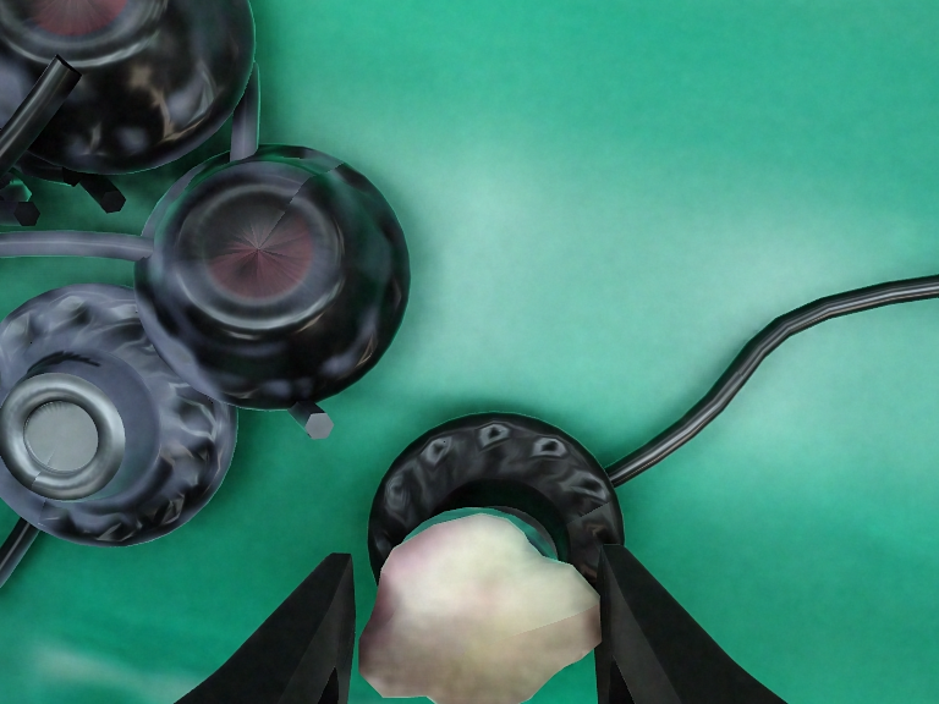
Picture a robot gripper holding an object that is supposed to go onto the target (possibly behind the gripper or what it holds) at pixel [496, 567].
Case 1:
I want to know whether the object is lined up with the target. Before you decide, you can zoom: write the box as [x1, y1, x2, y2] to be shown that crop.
[320, 384, 640, 704]
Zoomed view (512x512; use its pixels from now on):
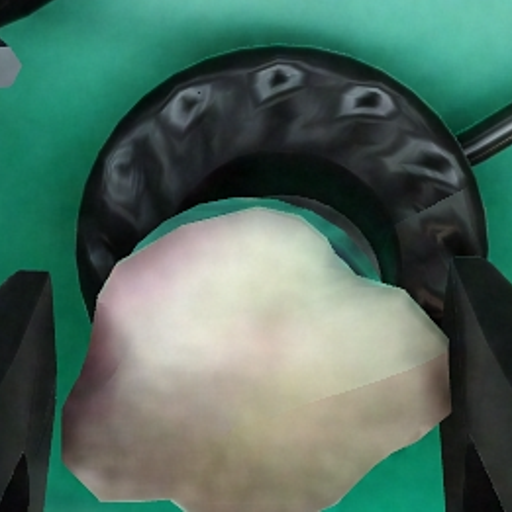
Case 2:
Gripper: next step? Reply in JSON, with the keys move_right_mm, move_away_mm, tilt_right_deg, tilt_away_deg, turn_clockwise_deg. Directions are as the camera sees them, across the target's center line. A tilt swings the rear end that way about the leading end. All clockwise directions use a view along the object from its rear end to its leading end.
{"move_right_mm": 3.0, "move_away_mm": -2.0, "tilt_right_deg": 0, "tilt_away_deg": -3, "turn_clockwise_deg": 0}
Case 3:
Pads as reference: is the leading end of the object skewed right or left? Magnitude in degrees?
0.9° right
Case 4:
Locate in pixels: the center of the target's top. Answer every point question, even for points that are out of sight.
[282, 294]
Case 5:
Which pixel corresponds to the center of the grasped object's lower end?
[248, 334]
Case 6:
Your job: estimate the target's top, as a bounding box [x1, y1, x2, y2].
[179, 194, 385, 392]
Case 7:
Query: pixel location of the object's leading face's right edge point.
[393, 335]
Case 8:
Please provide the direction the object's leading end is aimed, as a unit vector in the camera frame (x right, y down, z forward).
[0.03, -0.17, 0.99]
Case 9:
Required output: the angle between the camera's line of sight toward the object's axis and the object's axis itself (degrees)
25.7
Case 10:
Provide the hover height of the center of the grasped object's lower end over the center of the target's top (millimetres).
4.4
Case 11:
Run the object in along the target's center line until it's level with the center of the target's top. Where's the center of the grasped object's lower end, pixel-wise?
[248, 315]
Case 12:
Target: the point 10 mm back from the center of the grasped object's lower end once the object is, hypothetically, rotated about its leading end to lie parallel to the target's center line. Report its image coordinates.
[246, 384]
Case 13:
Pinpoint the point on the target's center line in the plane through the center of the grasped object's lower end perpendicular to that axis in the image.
[283, 312]
